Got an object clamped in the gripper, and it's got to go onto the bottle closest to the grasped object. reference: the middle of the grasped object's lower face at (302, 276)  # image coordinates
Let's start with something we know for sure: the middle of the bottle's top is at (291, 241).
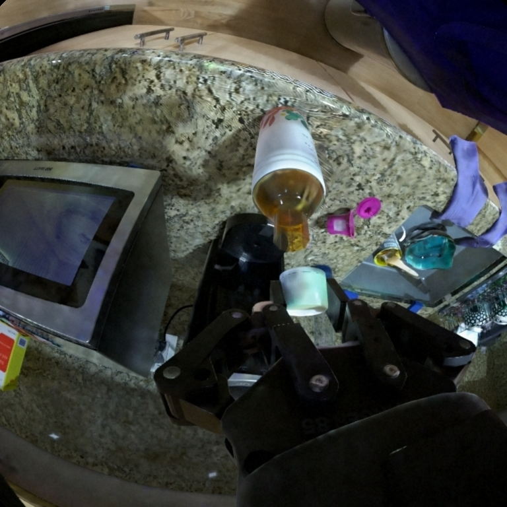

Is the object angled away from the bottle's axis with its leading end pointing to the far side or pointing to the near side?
near side
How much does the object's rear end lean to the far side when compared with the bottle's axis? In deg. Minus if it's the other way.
+8
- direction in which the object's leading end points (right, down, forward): [0.04, -0.88, 0.47]
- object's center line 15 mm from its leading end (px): (303, 297)
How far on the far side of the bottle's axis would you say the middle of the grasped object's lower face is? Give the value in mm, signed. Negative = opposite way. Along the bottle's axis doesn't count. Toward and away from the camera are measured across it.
+4
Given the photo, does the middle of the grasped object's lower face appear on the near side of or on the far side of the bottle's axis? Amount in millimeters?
4 mm to the far side
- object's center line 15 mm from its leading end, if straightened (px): (303, 295)
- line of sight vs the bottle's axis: 51°
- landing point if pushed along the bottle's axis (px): (300, 244)
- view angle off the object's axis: 67°
